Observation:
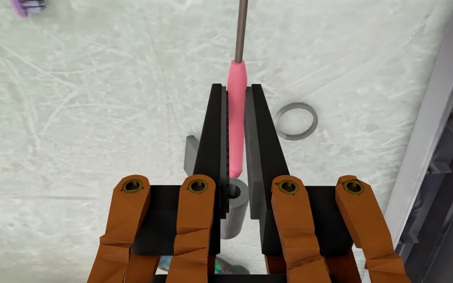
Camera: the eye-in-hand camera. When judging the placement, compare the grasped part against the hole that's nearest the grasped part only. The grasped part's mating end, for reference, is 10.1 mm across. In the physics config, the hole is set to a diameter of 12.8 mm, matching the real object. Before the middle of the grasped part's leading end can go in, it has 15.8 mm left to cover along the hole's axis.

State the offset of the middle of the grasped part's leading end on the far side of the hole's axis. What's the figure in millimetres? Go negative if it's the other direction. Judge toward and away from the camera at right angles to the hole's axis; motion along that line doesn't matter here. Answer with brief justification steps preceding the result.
Leading end at [233, 174], hole at [230, 190]
Gap along the axis ≈ 15.8 mm
Pushed straight in, it lands at [229, 192]
Its miss has a component of 2.1 px toward the camera
Scale that way ≈ 1.2 px/mm
Offset = 2.1 / 1.2 = 1.8 mm
So: -1.8
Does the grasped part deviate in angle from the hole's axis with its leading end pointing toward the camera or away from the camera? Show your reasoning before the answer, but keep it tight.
Leading end at [233, 174]
50 mm back along its center line: [238, 103]
If it were straight, that would be at [249, 100]
The difference has a component of 4.6 px toward the camera
At about 1.07 px/mm, that's 4.6 / 1.07 = 4.3 mm
Its back end leans asin(4.3 / 50) = 5° that way, so its leading end points away from the camera
So: away
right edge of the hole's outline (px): [240, 193]
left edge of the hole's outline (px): [220, 188]
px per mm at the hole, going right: 1.6
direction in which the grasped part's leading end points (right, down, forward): [-0.03, 0.74, 0.67]
